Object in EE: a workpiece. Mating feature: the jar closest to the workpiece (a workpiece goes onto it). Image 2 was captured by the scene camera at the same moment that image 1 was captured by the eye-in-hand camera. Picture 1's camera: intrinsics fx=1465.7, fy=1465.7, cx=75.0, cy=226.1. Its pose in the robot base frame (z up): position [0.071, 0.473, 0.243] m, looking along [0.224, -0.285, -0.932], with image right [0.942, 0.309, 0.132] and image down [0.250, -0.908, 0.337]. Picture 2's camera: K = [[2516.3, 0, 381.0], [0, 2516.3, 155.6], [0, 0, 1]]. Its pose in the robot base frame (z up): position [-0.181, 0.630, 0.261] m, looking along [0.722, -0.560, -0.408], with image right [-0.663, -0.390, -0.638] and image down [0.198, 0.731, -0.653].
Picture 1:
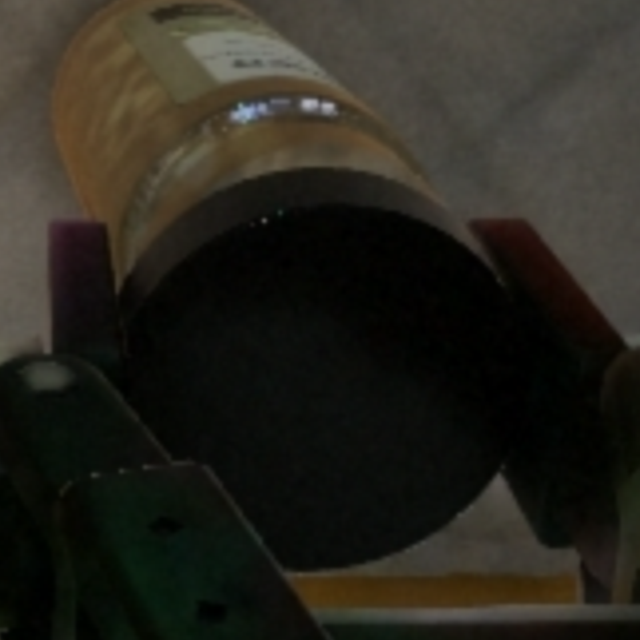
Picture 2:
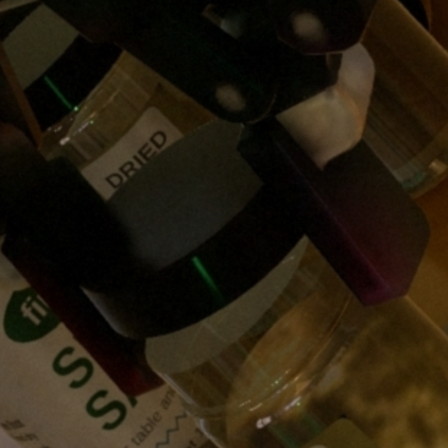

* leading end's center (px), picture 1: [304, 351]
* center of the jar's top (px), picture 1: [310, 297]
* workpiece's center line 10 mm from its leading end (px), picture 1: [320, 398]
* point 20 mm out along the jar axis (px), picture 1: [367, 375]
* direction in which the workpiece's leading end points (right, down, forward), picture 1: [-0.02, -0.39, 0.92]
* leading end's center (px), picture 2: [218, 244]
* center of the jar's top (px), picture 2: [226, 287]
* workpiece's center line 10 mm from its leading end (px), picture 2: [182, 199]
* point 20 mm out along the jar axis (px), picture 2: [143, 207]
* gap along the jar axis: 5.5 mm
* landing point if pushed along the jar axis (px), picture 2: [240, 265]
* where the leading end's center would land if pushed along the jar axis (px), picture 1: [290, 331]
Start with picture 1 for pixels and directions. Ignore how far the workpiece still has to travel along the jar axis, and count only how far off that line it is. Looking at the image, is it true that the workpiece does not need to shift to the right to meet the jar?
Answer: No
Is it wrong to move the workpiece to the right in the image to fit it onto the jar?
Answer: No
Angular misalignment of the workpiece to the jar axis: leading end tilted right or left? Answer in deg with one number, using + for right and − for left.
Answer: +6
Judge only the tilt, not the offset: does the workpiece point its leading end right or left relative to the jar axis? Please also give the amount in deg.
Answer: right, 6 deg
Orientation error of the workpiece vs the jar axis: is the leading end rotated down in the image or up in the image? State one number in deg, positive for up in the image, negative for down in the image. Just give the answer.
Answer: +3
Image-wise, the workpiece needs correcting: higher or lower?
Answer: Higher
